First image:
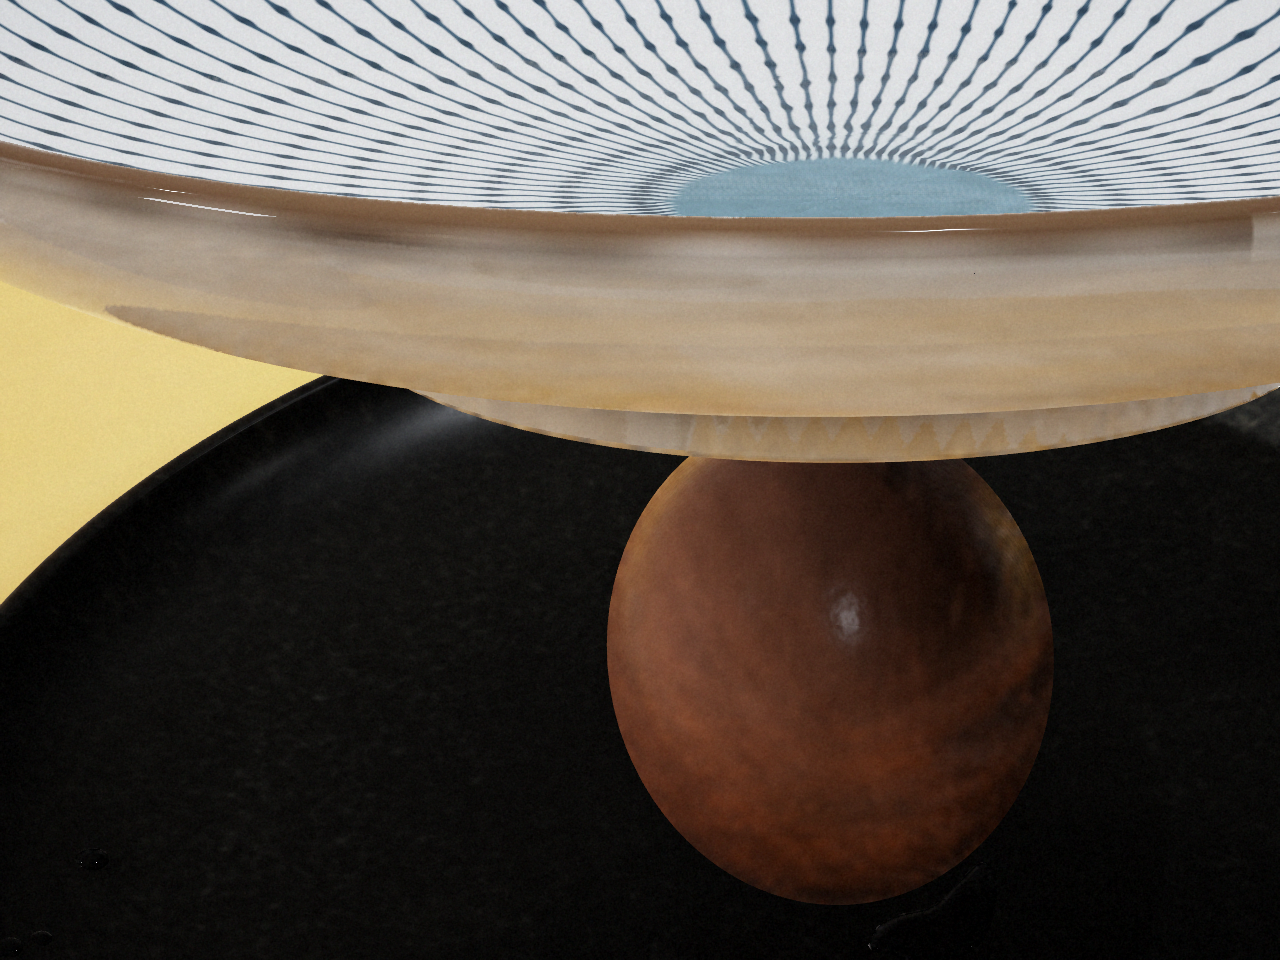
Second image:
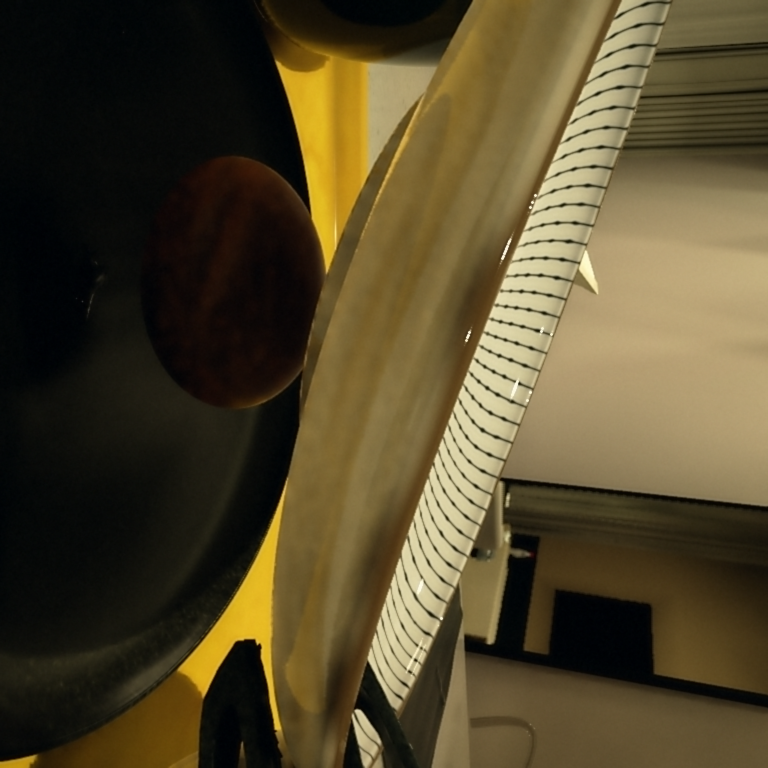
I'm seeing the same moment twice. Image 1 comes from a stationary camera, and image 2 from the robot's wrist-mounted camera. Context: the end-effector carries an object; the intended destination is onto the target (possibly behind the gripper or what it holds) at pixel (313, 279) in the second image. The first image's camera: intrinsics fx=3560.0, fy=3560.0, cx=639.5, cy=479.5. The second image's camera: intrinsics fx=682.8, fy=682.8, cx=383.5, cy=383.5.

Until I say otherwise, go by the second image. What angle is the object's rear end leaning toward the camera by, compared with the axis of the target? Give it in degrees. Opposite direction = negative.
0
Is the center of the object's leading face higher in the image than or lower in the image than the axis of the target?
lower
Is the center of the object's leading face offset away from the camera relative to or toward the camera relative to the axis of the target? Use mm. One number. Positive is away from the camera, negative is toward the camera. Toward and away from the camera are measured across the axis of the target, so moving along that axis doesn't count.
-2
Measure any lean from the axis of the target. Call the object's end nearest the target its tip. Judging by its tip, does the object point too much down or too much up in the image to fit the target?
up
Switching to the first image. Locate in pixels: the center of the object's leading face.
(834, 307)
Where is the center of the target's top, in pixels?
(820, 498)
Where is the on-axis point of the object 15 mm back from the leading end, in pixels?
(838, 141)
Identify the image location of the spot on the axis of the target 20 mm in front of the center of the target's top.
(811, 315)
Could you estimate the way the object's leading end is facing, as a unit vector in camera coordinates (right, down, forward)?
[0.00, 0.94, 0.34]
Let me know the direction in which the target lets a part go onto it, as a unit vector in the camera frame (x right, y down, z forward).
[0.07, 0.81, 0.59]
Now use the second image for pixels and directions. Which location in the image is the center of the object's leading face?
(397, 285)
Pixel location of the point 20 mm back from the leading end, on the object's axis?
(484, 315)
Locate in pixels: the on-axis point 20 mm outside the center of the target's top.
(397, 281)
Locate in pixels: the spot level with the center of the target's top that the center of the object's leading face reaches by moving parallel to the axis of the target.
(309, 282)
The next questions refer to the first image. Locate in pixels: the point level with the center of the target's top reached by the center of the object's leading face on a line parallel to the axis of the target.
(842, 496)
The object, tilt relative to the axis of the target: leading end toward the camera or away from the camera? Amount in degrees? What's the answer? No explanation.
16 degrees toward
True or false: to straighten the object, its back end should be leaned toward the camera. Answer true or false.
true
